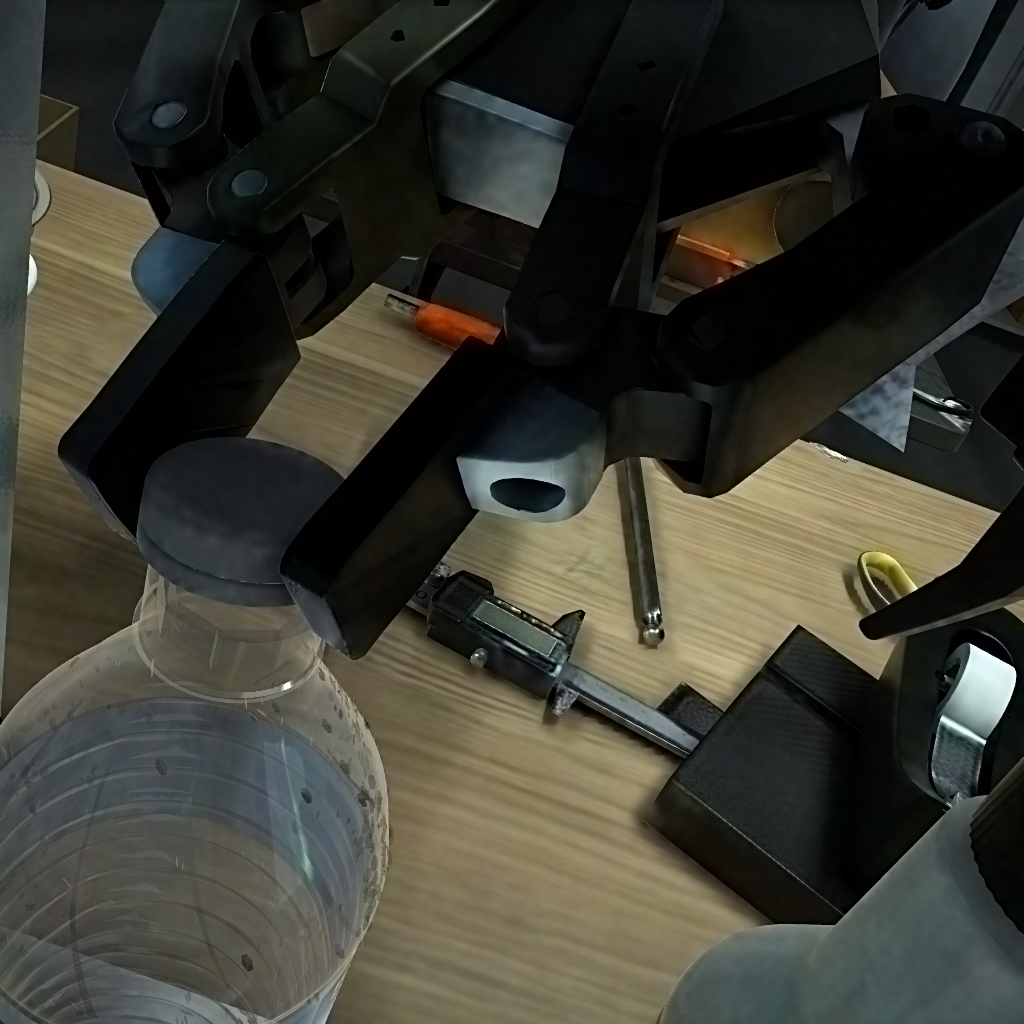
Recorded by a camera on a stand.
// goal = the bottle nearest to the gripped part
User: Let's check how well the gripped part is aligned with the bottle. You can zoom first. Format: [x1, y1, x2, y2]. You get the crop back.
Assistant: [90, 420, 380, 710]
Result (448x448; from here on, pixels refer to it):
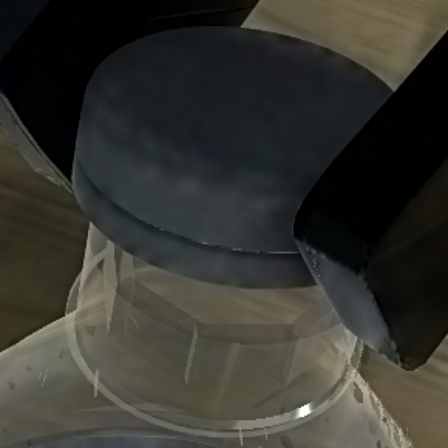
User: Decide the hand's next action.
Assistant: Tilt the gripped part's upper end 2° right and 7° to the near side, pivoting on its leading end. Then push it straight on.
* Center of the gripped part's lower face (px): [240, 196]
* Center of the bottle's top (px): [234, 253]
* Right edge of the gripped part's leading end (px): [400, 225]
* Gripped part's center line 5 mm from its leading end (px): [250, 144]
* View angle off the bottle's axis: 49°
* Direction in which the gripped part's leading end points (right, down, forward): [-0.27, 0.85, 0.46]
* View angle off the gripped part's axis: 58°
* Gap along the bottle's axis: 7.5 mm
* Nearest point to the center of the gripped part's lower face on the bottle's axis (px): [250, 187]
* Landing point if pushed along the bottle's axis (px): [225, 263]
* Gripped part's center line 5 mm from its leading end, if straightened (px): [251, 149]
